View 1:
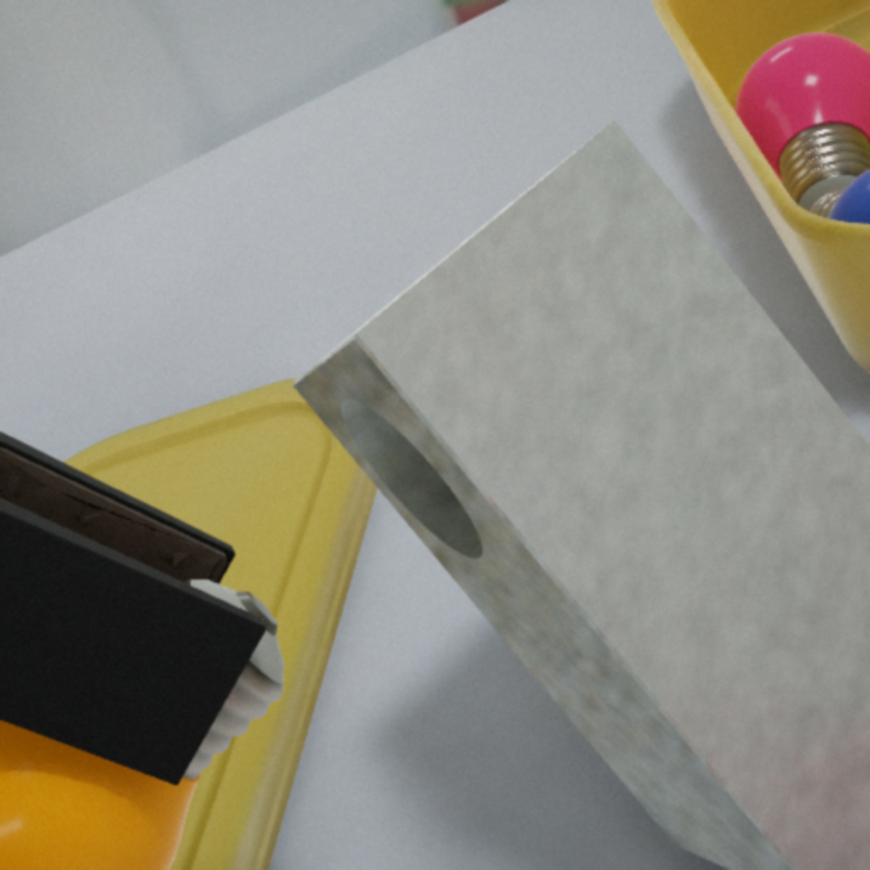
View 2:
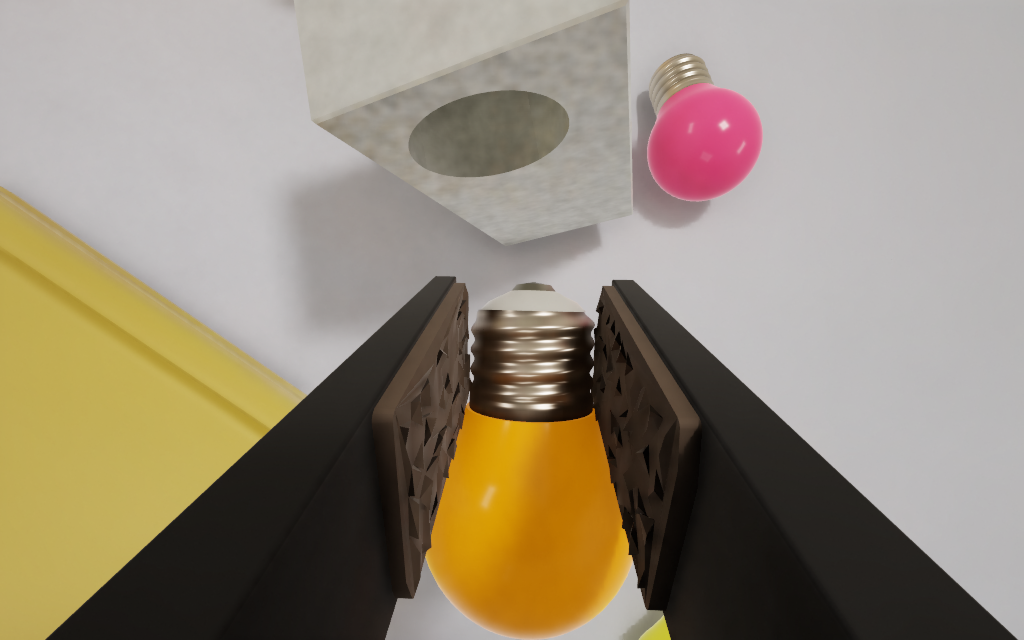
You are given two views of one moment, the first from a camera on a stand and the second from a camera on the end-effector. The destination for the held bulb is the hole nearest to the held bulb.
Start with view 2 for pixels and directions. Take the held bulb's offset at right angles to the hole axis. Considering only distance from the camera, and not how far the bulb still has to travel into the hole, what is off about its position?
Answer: It is too close to the camera

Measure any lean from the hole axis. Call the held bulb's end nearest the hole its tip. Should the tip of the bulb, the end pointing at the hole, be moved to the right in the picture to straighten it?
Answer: No

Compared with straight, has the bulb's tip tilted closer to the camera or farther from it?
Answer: Closer to the camera.

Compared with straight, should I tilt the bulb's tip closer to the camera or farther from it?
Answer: Farther from the camera.

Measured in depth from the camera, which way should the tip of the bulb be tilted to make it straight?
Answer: Away from the camera

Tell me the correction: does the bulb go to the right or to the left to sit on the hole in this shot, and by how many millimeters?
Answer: To the left, 3.8 millimeters

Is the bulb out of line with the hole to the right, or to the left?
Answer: right
